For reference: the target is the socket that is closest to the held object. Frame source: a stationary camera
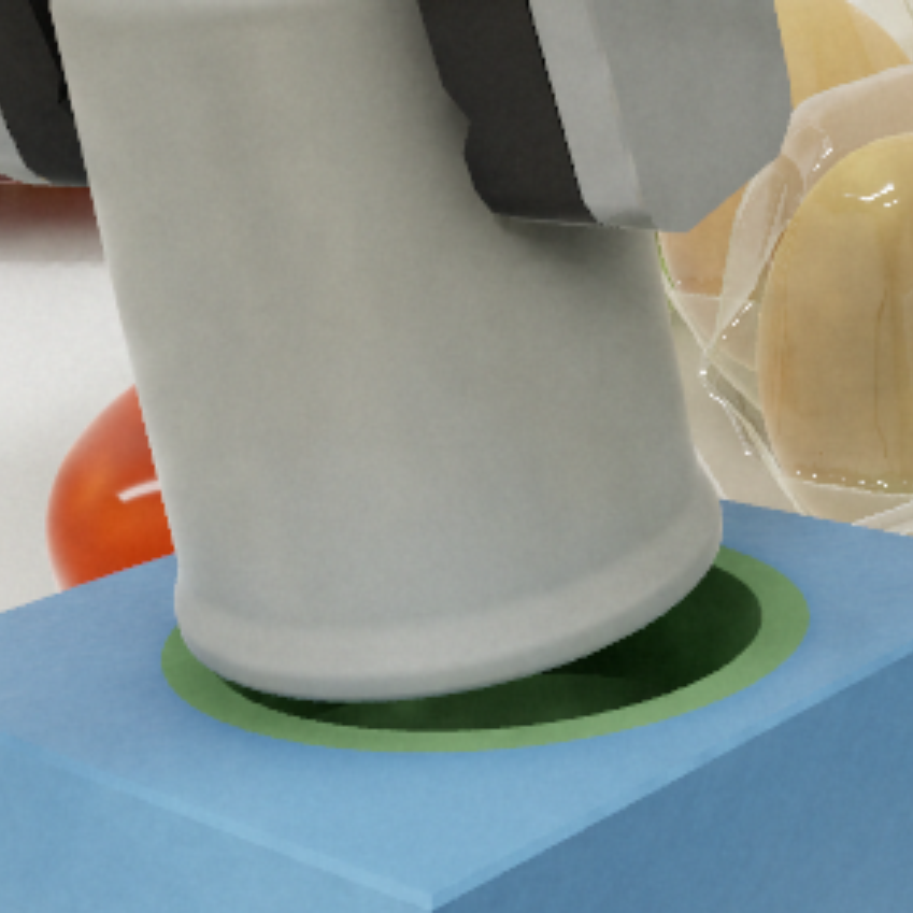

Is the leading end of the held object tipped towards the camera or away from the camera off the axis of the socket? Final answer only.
Away
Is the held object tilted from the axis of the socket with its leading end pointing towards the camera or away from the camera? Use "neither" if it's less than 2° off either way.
Away
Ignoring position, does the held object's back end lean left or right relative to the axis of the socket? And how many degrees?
6° left
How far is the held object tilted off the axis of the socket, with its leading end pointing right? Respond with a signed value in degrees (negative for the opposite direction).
6
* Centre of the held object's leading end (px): (452, 570)
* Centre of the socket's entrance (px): (487, 623)
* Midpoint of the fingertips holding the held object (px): (371, 188)
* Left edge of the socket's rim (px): (209, 645)
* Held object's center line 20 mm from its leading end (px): (403, 342)
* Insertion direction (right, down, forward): [0.05, 0.91, 0.41]
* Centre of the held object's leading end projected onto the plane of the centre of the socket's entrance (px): (457, 627)
